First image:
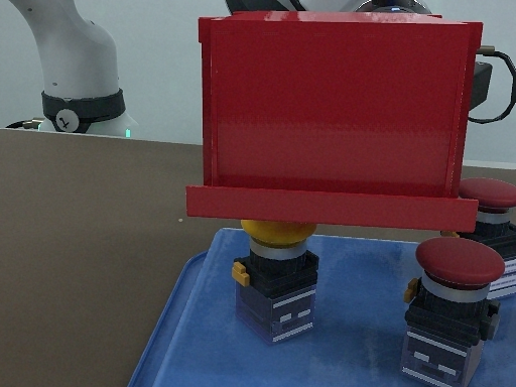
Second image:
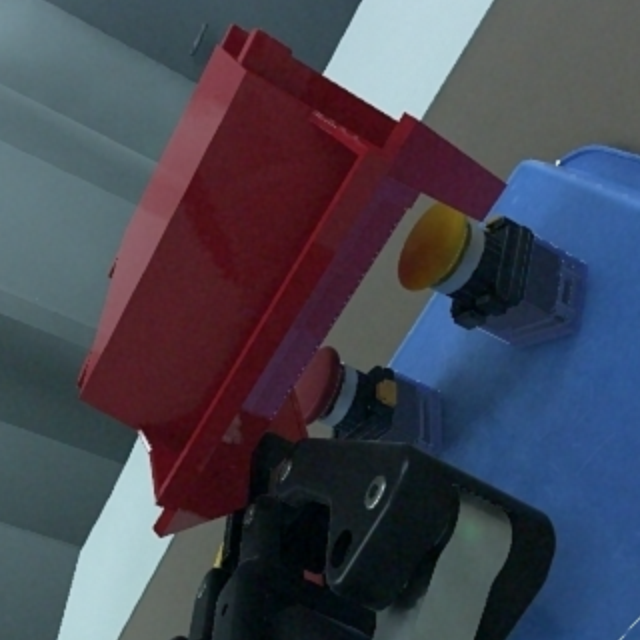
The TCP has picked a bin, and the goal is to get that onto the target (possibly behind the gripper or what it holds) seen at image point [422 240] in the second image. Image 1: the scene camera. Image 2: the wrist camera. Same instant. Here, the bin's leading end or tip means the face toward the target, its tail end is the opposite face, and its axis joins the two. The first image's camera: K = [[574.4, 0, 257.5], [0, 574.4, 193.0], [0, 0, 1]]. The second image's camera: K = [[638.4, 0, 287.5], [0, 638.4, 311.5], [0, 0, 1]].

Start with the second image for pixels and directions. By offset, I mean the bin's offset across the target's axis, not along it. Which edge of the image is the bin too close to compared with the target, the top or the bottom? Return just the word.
bottom

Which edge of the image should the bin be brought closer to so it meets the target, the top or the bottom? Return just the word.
top

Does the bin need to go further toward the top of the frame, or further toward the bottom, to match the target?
Further toward the top

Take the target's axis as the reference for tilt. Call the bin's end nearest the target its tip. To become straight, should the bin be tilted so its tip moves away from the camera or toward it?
It should be tilted so its tip moves toward the camera.

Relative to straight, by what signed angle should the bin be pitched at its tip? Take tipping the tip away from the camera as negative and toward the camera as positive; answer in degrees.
+3°
